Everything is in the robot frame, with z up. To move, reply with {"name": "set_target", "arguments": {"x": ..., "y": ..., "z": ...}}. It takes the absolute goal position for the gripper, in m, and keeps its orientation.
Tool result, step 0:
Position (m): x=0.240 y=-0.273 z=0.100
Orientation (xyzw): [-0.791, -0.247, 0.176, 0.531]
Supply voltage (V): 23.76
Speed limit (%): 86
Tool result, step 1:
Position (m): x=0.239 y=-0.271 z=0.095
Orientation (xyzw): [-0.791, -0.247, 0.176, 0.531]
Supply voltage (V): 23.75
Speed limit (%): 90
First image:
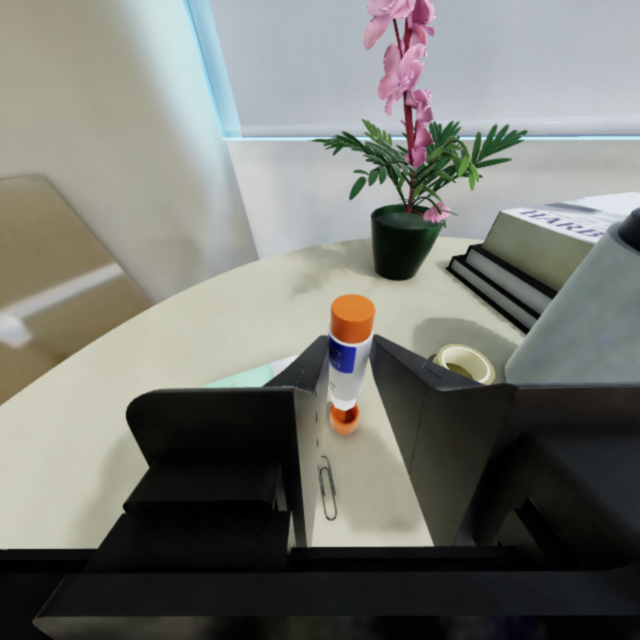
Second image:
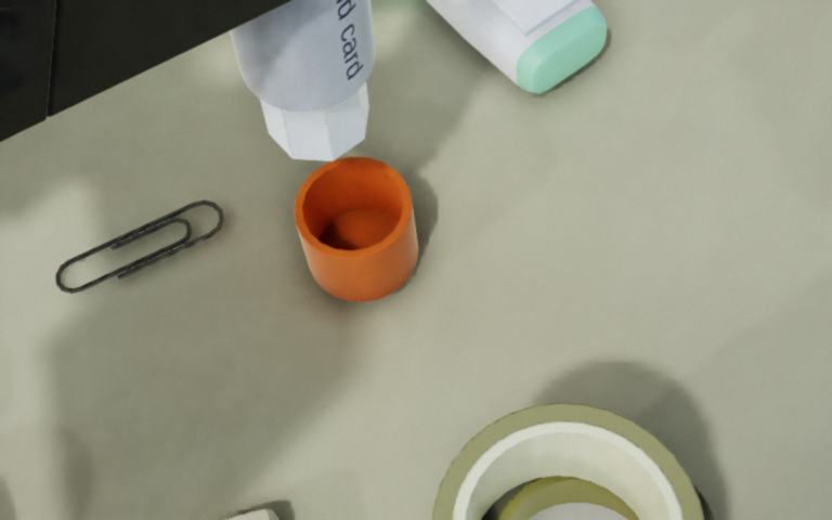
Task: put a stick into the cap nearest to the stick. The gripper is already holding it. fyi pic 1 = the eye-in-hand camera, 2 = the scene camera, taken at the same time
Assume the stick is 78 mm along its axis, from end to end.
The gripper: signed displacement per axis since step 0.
x=-0.001 y=0.002 z=-0.005

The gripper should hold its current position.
{"name": "set_target", "arguments": {"x": 0.239, "y": -0.271, "z": 0.095}}
